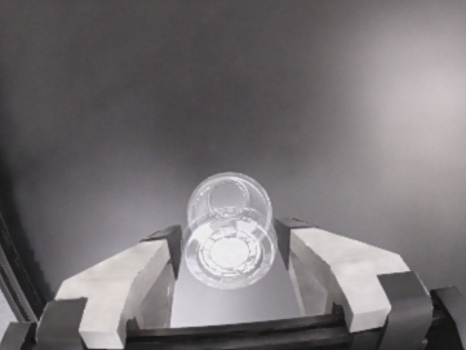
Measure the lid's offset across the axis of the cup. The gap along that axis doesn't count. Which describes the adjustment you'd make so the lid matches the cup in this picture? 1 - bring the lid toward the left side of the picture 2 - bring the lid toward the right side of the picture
2
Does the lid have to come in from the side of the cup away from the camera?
Yes
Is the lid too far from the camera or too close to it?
Too far from the camera, by 12.5 mm.
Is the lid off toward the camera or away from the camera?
away from the camera
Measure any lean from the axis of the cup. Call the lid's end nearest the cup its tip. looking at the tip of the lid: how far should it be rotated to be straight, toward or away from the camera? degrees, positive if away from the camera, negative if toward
+14°
